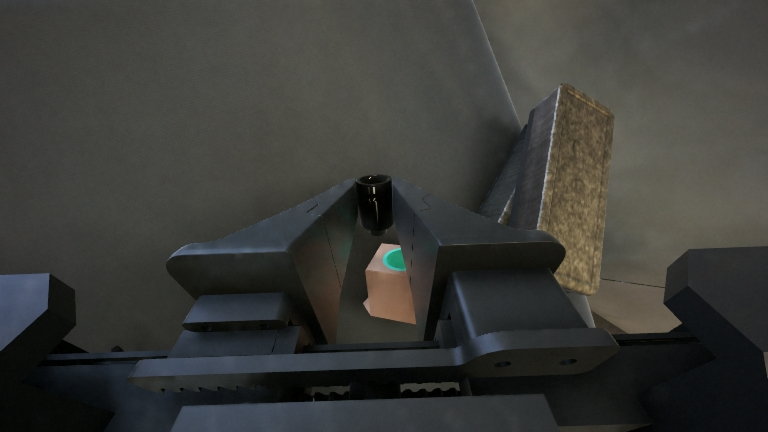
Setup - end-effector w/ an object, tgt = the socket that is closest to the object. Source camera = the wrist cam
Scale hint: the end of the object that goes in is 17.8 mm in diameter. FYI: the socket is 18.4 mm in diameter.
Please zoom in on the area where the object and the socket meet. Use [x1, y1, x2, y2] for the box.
[310, 150, 460, 300]
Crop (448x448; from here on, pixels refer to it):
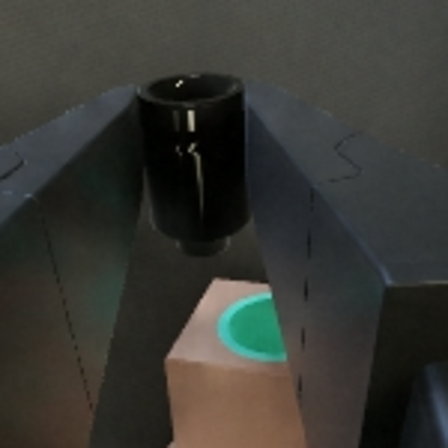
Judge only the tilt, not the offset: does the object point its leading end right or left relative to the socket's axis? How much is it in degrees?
0°
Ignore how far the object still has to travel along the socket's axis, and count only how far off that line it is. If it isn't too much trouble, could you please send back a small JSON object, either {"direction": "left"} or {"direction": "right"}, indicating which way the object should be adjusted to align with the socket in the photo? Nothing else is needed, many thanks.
{"direction": "right"}
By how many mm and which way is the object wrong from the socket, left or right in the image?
12 mm left
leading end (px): (203, 245)
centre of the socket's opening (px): (277, 324)
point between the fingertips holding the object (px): (198, 102)
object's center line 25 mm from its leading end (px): (193, 113)
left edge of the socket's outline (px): (227, 327)
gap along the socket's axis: 17 mm
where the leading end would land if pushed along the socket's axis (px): (210, 324)
